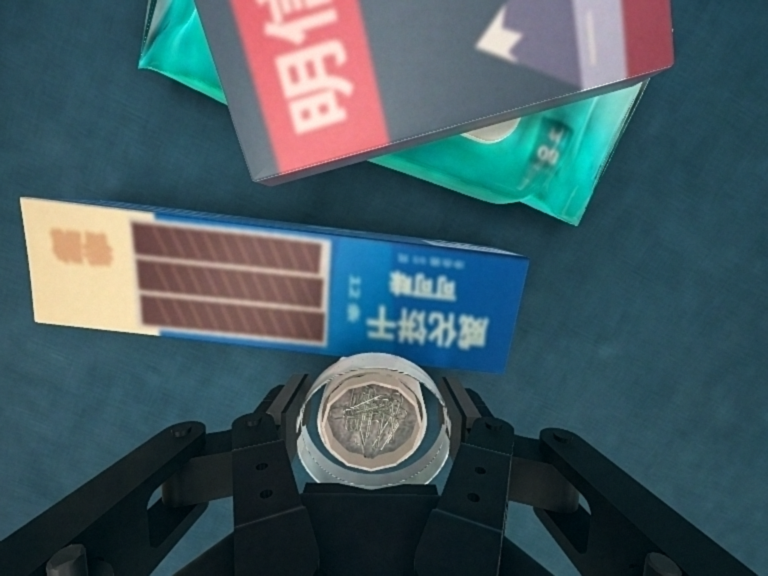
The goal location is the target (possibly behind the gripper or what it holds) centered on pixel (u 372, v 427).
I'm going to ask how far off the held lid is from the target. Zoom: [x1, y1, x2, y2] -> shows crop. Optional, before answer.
[210, 190, 560, 540]
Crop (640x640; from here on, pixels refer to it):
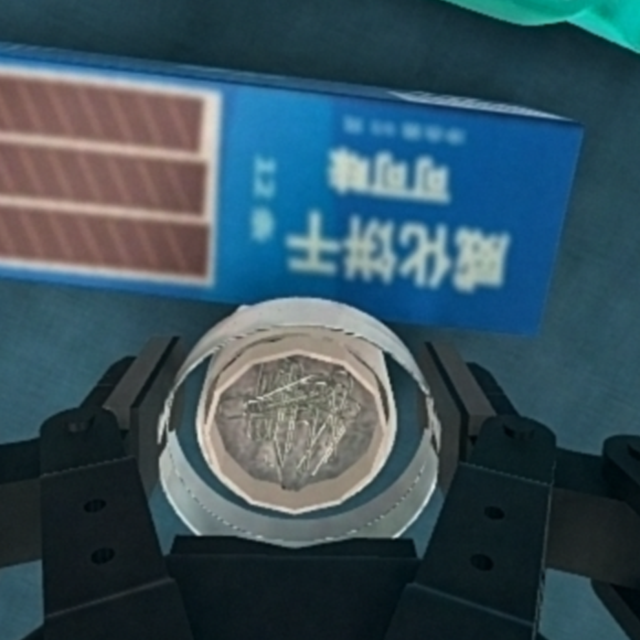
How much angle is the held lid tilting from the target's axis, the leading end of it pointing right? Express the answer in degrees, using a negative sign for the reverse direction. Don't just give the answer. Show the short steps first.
Leading end at (300, 414)
10 mm back along its center line: (299, 443)
If it were straight, that would be at (300, 442)
The difference has a component of 0.5 px left
At about 4.79 px/mm, that's 0.5 / 4.79 = 0.1 mm
Its rear end leans asin(0.1 / 10) = 1° that way, so its leading end points right
So: 1
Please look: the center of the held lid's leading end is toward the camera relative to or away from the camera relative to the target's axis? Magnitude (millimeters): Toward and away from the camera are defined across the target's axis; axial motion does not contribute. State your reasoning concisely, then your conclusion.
Leading end at (300, 414), target at (296, 434)
Gap along the axis ≈ 26.7 mm
Pushed straight on, it lands at (300, 355)
Its miss has a component of 78.8 px toward the camera
Scale that way ≈ 3.34 px/mm
Offset = 78.8 / 3.34 = 23.6 mm
So: Toward, 23.6 mm
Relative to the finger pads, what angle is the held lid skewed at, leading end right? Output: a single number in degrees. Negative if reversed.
-1
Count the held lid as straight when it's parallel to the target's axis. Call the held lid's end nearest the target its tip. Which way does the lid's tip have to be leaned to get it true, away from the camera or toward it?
Away
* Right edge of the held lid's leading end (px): (426, 414)
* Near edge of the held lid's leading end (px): (301, 297)
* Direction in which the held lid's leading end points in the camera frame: [-0.02, -0.25, 0.97]
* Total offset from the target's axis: 23.6 mm
